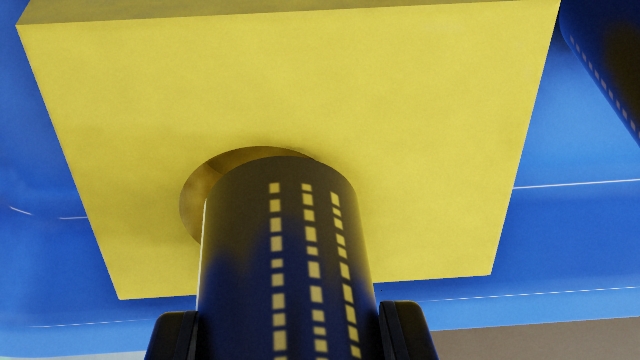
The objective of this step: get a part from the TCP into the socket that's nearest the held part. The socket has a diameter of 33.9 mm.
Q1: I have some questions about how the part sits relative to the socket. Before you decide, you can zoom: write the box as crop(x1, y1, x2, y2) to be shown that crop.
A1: crop(160, 20, 500, 360)
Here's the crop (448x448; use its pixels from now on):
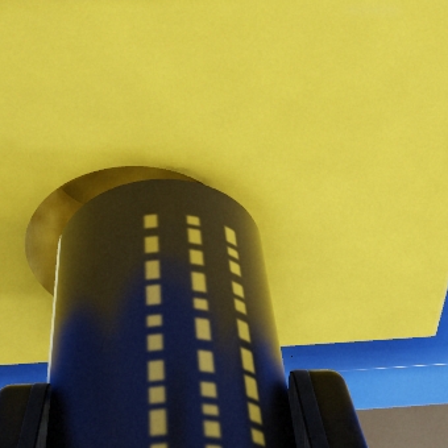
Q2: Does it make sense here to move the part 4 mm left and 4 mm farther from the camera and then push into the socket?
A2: Yes. It's already straight, so go ahead.
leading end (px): [160, 251]
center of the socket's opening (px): [134, 250]
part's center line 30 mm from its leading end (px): [168, 424]
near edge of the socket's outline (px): [132, 165]
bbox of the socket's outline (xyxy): [25, 165, 242, 320]
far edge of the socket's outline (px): [137, 320]
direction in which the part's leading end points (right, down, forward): [-0.08, -0.67, 0.73]
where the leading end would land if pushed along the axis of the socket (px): [159, 230]
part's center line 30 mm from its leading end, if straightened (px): [166, 423]
